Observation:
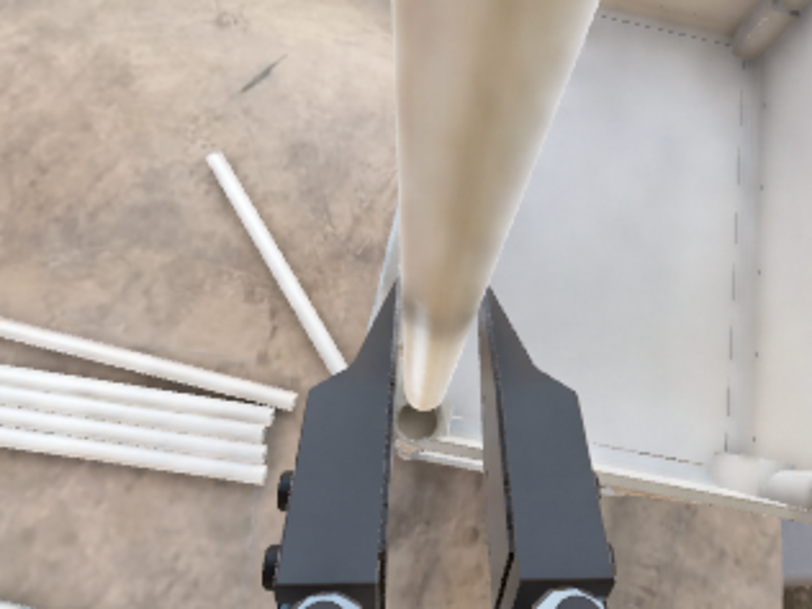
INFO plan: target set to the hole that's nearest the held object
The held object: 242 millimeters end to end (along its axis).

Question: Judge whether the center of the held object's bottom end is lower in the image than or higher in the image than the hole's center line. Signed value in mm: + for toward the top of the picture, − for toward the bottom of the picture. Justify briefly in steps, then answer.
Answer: Bottom at (425, 389), hole at (418, 418)
Gap along the axis ≈ 2.1 mm
Pushed straight in, it lands at (424, 390)
Its miss has a component of 28.4 px toward the top of the picture
Scale that way ≈ 2.92 px/mm
Offset = 28.4 / 2.92 = 9.7 mm
Answer: 9.7
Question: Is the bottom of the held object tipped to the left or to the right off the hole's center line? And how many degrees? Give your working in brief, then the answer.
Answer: Bottom at (425, 389)
50 mm back along its center line: (429, 365)
If it were straight, that would be at (431, 370)
The difference has a component of 2.3 px to the left
At about 3.56 px/mm, that's 2.3 / 3.56 = 0.6 mm
Its top leans asin(0.6 / 50) = 1° that way, so its bottom points to the right
Answer: 1° right
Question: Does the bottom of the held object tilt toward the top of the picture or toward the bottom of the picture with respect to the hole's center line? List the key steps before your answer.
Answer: Bottom at (425, 389)
50 mm back along its center line: (429, 365)
If it were straight, that would be at (431, 370)
The difference has a component of 5.5 px toward the top of the picture
At about 3.59 px/mm, that's 5.5 / 3.59 = 1.5 mm
Its top leans asin(1.5 / 50) = 2° that way, so its bottom points toward the bottom of the picture
Answer: down
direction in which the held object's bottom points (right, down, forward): [-0.10, 0.36, 0.93]
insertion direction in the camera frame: [-0.12, 0.33, 0.94]
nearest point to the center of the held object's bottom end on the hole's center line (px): (418, 418)
